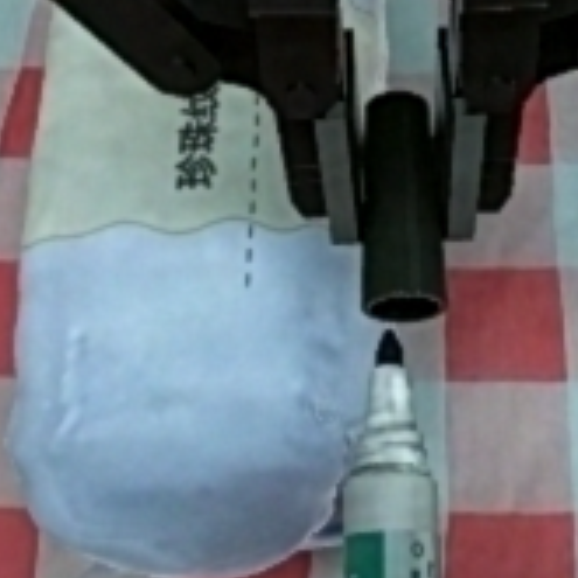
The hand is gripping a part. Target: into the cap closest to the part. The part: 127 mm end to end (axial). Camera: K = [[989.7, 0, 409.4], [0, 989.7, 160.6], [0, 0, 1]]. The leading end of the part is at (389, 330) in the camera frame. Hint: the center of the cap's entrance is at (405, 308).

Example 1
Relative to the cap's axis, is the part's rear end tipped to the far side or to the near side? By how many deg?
0°
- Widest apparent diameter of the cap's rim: 69 px
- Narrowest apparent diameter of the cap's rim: 24 px
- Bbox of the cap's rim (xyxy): [370, 296, 440, 320]
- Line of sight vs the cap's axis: 70°
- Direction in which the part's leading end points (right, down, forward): [-0.02, -0.88, 0.48]
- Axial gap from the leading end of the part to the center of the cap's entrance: 3.9 mm
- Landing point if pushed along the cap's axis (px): (388, 309)
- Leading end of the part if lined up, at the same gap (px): (406, 329)
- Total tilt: 1°
